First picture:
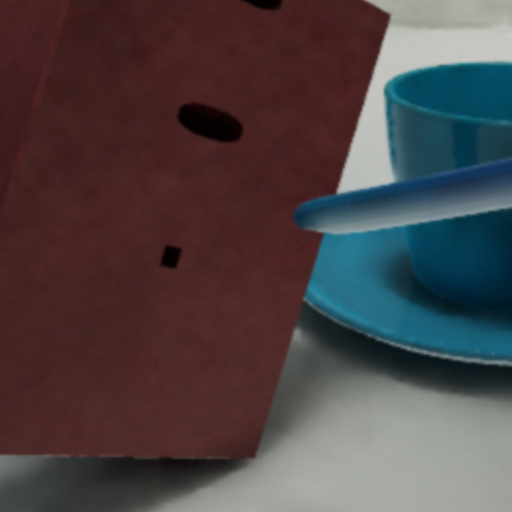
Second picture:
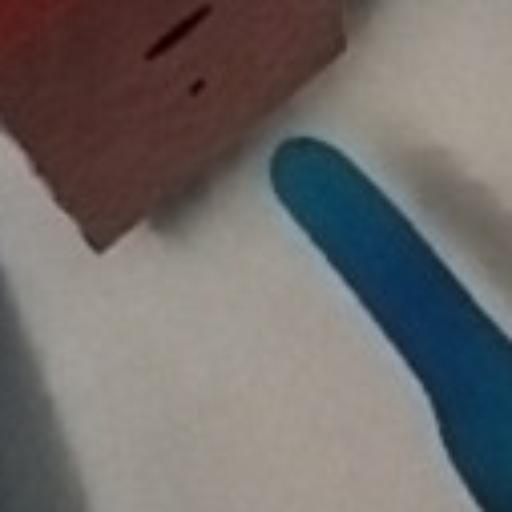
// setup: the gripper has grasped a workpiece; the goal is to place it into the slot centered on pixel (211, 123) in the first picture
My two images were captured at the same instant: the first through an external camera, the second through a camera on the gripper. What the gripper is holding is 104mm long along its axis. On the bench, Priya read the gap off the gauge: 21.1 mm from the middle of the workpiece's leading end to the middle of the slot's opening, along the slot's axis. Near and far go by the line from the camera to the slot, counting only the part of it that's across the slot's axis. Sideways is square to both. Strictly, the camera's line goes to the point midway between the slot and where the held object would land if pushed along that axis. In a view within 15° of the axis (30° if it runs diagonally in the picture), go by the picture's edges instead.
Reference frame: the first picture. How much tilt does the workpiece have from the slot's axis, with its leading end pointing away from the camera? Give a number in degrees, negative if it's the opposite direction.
+6

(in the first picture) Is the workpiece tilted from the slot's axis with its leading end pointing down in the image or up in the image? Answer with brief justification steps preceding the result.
Leading end at [303, 221]
30 mm back along its center line: [483, 188]
If it were straight, that would be at [485, 282]
The difference has a component of 89.7 px up in the image
At about 8.63 px/mm, that's 89.7 / 8.63 = 10.4 mm
Its rear end leans asin(10.4 / 30) = 20° that way, so its leading end points down in the image
So: Down

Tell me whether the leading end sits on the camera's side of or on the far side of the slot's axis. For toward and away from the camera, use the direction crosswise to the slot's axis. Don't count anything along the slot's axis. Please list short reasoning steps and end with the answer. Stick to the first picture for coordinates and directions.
The first picture: leading end at [303, 221], slot at [211, 123]
The second picture: leading end at [284, 145], slot at [178, 32]
Let g be the gap along the axis, d the offset away from the first picture's camera, and s the offset downward in the first picture
s ≈ 9.4 mm
In the first picture it looks 15.1 mm out along the axis: 0.67 g + 0.74 d - 0.03 s = 15.1
In the second picture it looks 0.1 mm across the axis (right is positive): 0.98 d - 0.18 s = 0.1
Solving: g = 20.9 mm, d = 1.8 mm
So: Far side
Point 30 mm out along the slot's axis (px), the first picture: [365, 165]
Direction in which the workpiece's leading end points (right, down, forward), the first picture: [-0.72, 0.11, 0.68]
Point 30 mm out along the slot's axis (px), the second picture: [310, 174]
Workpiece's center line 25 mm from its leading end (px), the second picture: [377, 256]
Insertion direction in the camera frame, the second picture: [-0.62, -0.62, 0.47]
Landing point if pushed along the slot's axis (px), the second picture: [196, 51]
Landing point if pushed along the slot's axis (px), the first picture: [202, 187]
